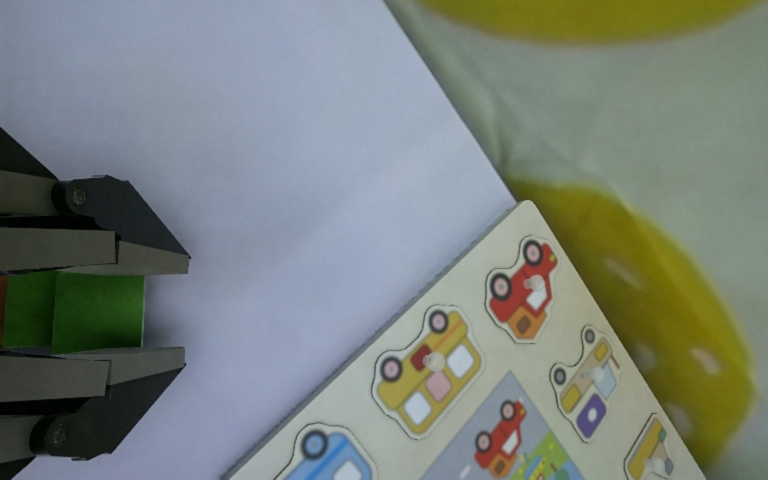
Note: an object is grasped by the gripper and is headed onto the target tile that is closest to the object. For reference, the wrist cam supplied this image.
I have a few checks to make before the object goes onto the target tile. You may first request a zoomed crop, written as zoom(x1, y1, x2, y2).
zoom(0, 150, 330, 480)
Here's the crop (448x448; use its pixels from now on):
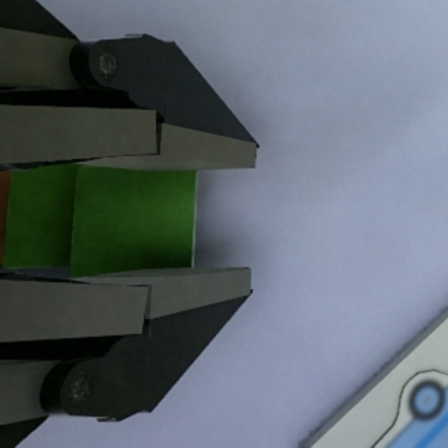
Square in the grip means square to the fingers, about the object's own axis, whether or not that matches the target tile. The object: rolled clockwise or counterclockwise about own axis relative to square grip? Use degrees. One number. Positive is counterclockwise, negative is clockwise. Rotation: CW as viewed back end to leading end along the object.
0
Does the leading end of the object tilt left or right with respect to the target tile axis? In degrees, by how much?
Right, 14°
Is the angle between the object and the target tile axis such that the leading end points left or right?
Right
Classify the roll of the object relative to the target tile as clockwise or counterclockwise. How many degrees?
0°
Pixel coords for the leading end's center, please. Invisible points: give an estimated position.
(138, 219)
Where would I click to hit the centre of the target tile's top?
(71, 213)
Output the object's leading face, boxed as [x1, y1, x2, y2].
[73, 166, 198, 276]
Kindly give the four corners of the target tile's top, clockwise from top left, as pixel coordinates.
(11, 160), (135, 162), (128, 263), (1, 269)
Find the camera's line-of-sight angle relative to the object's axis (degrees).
15°
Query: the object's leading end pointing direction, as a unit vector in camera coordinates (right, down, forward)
[-0.25, 0.14, 0.96]
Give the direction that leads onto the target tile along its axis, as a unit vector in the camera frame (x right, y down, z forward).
[-0.48, 0.15, 0.87]
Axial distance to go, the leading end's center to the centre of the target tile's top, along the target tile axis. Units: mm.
Can't tell exactly when looking along the axis: probably 6 to 27 mm. A side view would settle it.
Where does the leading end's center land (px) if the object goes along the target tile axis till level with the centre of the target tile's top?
(140, 220)
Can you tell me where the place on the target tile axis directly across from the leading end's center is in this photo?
(65, 211)
